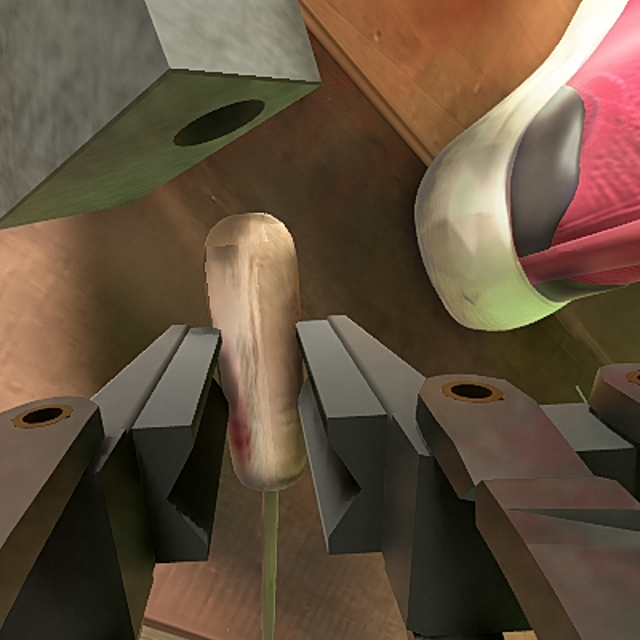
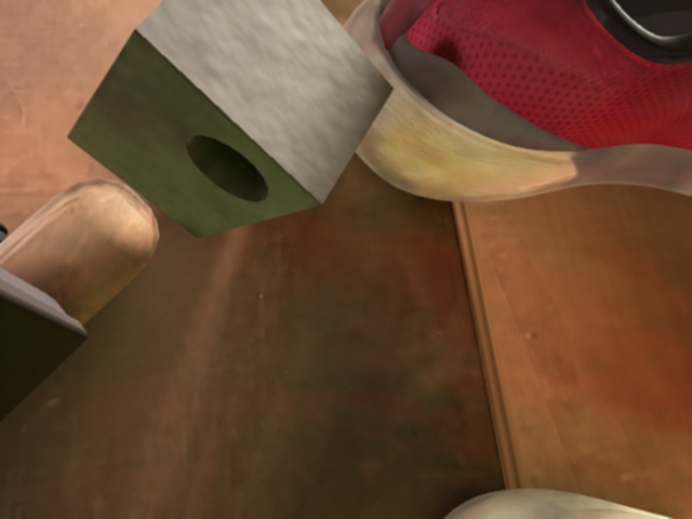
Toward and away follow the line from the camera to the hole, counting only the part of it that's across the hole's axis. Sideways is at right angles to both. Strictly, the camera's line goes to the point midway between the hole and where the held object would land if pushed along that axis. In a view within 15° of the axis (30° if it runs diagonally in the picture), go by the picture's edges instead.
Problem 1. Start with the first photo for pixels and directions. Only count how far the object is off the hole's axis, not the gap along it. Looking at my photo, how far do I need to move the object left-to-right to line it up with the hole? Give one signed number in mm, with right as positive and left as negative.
+1.3 mm

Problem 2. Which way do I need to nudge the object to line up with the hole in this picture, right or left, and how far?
Right, 1.3 mm

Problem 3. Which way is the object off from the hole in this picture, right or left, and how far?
Left, 1.3 mm

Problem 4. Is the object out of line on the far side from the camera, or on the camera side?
On the camera side, 15.3 mm.

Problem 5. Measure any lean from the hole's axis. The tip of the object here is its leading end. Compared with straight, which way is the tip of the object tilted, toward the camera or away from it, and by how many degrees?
Toward the camera, 2°

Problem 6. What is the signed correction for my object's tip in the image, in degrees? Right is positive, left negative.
-15°

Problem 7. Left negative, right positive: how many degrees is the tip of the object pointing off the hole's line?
15°

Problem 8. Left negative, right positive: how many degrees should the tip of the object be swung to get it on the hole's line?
-15°
